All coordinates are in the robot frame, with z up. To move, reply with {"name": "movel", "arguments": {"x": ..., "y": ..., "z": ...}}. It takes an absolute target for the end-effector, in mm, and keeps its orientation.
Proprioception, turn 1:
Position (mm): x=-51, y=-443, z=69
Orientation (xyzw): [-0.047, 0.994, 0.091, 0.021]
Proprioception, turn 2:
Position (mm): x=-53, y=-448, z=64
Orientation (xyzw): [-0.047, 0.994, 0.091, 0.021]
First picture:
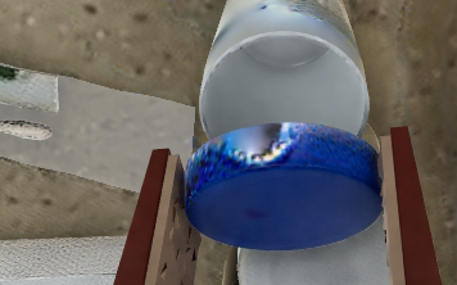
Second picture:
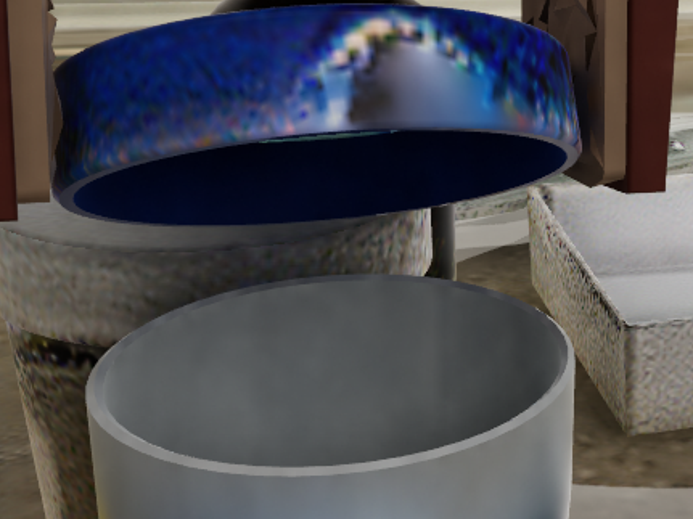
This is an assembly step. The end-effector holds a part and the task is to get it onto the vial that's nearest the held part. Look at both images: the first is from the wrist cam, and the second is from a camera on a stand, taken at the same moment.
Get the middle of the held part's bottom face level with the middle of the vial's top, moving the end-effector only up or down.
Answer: {"name": "movel", "arguments": {"x": -53, "y": -448, "z": 52}}
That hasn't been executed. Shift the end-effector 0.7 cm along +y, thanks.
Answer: {"name": "movel", "arguments": {"x": -53, "y": -441, "z": 64}}
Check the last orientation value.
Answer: [-0.047, 0.994, 0.091, 0.021]
